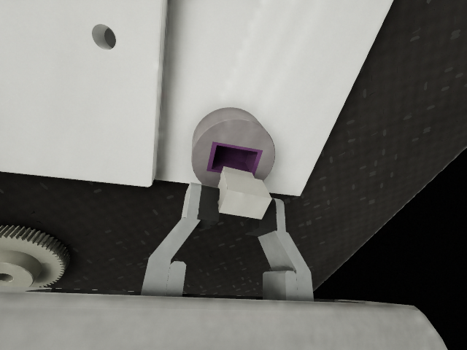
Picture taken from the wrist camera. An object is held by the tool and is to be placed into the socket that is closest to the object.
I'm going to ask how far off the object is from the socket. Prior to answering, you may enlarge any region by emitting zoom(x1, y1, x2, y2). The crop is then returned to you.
zoom(200, 120, 300, 220)
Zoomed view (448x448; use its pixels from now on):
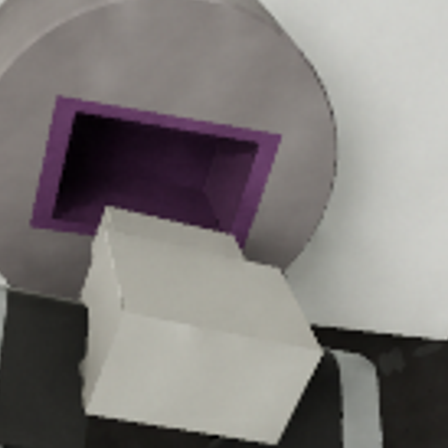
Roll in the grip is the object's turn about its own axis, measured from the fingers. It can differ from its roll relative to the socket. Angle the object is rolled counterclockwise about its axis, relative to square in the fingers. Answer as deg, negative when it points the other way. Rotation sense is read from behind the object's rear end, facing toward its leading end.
-1
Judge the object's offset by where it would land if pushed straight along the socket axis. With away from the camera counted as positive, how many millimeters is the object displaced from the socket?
5.2 mm
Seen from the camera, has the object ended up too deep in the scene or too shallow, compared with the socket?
Too deep
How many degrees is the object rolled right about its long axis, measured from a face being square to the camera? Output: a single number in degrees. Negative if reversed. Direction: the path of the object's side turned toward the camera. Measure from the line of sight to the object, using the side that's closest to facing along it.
35
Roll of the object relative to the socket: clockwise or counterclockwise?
Clockwise
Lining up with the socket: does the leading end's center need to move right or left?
Right
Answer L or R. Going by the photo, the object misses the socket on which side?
L
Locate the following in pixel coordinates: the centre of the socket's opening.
(155, 181)
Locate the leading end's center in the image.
(160, 249)
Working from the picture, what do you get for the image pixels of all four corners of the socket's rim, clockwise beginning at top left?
(75, 111), (259, 142), (226, 243), (51, 219)
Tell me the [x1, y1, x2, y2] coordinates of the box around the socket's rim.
[51, 111, 259, 243]
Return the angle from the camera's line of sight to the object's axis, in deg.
32°
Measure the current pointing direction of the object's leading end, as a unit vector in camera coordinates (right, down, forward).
[-0.16, -0.50, 0.85]
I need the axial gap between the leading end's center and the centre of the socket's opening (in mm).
7.4 mm
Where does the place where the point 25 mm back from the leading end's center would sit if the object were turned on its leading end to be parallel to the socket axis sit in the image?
(200, 379)
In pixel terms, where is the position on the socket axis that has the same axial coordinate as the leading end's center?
(164, 209)
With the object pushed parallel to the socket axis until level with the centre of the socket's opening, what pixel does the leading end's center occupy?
(151, 219)
